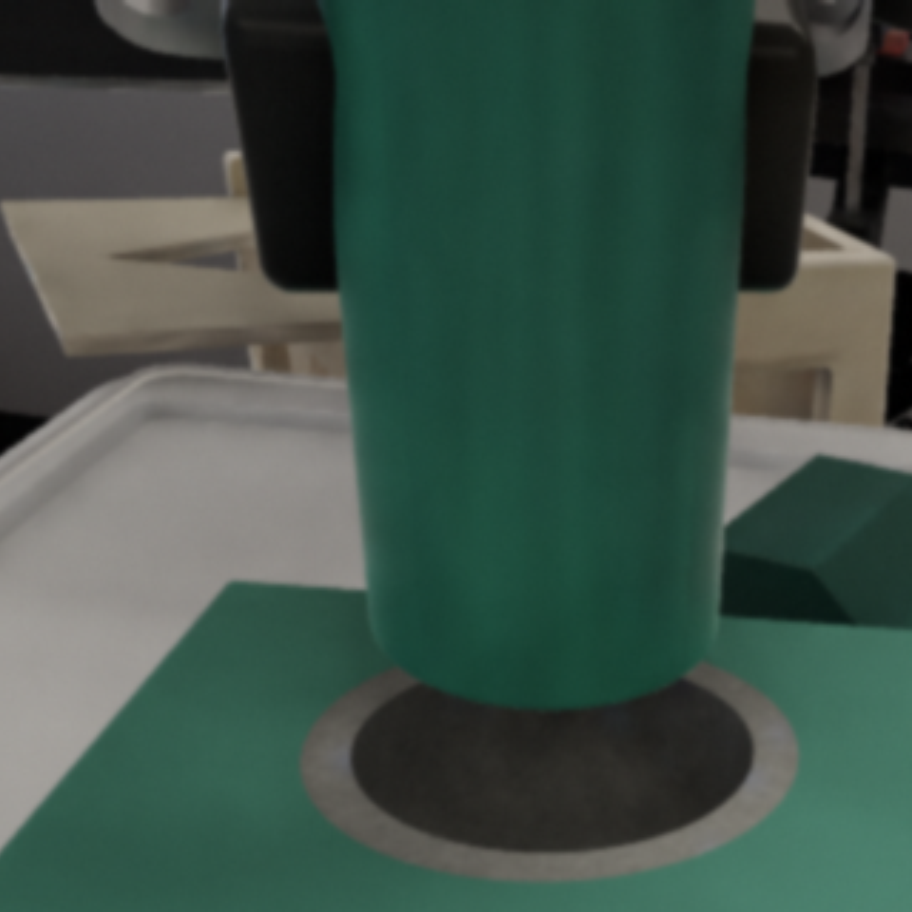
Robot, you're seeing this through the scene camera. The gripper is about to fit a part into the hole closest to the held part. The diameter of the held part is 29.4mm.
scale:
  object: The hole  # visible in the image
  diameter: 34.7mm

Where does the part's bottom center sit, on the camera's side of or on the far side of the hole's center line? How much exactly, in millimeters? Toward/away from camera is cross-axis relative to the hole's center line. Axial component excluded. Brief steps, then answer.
Bottom at (548, 619), hole at (557, 744)
Gap along the axis ≈ 10.8 mm
Pushed straight in, it lands at (552, 727)
Its miss has a component of 17.4 px away from the camera
Scale that way ≈ 5.49 px/mm
Offset = 17.4 / 5.49 = 3.2 mm
=> far side, 3.2 mm

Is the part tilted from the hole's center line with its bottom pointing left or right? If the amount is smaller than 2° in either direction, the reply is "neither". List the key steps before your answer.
Bottom at (548, 619)
30 mm back along its center line: (542, 277)
If it were straight, that would be at (534, 265)
The difference has a component of 7.4 px right
At about 13.52 px/mm, that's 7.4 / 13.52 = 0.5 mm
Its top leans asin(0.5 / 30) = 1° that way, so its bottom points left
=> neither

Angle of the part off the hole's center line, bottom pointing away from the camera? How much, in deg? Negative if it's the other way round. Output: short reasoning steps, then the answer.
If it were straight, the part would be seen about 65° from end-on
It's seen about 59° from end-on
Its top leans 65 - 59 = 6° towards the camera, so its bottom points away from the camera
=> 6
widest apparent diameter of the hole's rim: 403 px
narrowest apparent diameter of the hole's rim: 195 px
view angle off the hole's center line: 60°
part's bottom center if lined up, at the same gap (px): (553, 635)
